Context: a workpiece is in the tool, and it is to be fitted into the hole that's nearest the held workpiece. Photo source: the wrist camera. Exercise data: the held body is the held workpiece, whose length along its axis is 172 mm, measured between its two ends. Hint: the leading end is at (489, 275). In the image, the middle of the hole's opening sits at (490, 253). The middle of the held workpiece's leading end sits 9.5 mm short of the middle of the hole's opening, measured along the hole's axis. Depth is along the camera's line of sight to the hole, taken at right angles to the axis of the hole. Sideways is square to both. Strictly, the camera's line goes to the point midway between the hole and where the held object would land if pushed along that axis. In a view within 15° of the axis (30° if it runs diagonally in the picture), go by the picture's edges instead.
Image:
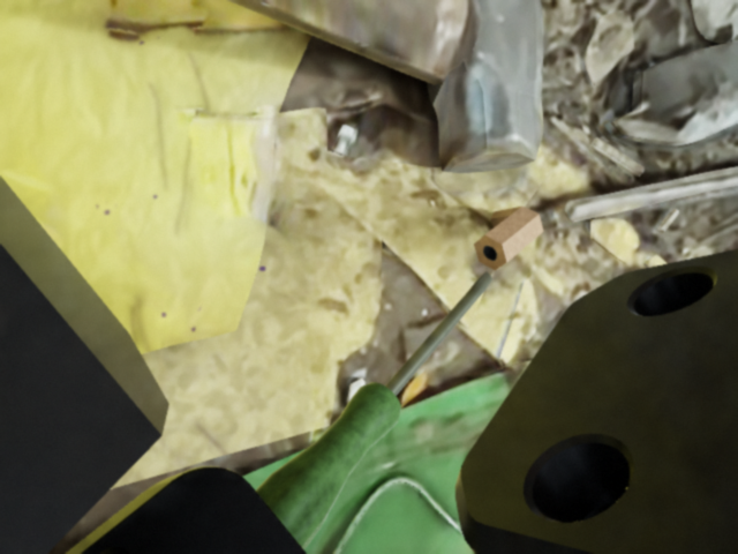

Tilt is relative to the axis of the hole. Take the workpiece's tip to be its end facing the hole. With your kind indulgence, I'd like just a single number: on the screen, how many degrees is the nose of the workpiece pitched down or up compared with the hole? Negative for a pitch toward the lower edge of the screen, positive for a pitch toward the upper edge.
+6°
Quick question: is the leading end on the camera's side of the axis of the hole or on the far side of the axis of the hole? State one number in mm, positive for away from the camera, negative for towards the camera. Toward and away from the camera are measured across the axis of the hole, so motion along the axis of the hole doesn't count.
-1.0
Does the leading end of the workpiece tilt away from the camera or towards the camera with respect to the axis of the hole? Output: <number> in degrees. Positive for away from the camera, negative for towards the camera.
+2
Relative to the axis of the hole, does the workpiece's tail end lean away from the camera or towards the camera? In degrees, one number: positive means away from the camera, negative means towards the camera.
-2
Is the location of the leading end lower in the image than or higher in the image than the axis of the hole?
lower
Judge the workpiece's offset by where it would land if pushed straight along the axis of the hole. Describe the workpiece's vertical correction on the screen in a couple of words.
Move it up
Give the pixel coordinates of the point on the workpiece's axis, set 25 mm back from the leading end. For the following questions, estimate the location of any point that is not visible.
(458, 311)
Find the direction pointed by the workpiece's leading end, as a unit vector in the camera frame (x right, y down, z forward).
[0.60, -0.54, 0.59]
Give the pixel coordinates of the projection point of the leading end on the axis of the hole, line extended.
(477, 263)
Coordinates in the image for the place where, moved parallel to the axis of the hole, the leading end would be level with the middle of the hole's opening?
(502, 264)
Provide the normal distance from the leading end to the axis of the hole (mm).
6.9
